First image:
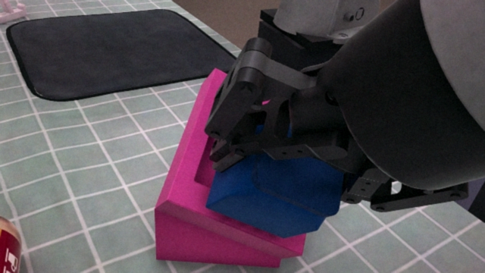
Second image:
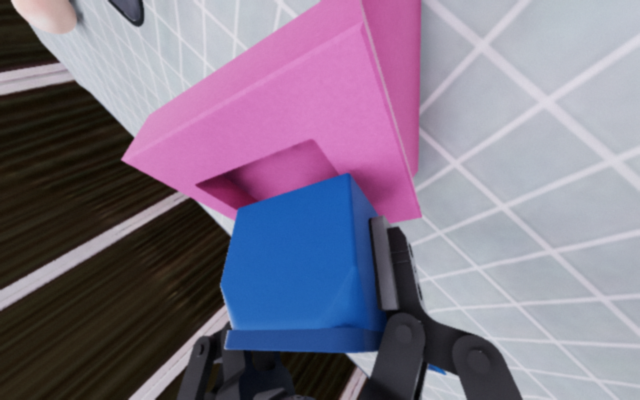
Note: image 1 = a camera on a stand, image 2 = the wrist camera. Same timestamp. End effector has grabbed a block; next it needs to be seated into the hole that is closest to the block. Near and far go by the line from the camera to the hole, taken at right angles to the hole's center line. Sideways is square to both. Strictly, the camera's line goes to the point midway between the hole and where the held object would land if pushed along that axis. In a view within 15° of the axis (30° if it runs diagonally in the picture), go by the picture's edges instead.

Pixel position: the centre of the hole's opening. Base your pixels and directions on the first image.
x=247, y=157
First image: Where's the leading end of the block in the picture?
x=256, y=181
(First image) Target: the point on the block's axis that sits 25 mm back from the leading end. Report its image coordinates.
x=274, y=172
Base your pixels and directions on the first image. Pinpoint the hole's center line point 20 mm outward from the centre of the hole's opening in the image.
x=260, y=149
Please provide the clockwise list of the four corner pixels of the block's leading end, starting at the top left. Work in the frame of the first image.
x=228, y=126, x=299, y=159, x=284, y=239, x=204, y=207
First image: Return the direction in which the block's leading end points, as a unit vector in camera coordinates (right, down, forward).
[-0.45, 0.33, 0.83]
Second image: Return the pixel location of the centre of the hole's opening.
x=289, y=200
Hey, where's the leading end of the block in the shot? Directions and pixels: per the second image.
x=318, y=219
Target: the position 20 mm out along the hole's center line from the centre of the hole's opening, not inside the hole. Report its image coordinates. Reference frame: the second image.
x=285, y=236
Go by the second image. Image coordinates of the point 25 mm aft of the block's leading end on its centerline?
x=318, y=264
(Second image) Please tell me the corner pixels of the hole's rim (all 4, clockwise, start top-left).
x=193, y=184, x=312, y=137, x=367, y=214, x=276, y=233
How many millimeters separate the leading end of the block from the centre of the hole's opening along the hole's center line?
5.5 mm
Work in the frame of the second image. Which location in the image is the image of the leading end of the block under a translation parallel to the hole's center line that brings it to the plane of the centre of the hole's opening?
x=319, y=211
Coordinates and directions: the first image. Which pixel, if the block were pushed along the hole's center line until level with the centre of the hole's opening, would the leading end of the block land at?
x=252, y=183
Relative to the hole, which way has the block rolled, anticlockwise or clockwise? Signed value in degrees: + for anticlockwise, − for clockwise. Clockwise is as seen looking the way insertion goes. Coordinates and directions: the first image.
+1
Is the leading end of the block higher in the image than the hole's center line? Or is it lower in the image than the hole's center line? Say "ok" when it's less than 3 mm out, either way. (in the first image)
lower
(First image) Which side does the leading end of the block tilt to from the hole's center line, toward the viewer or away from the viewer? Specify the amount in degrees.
1 degree toward
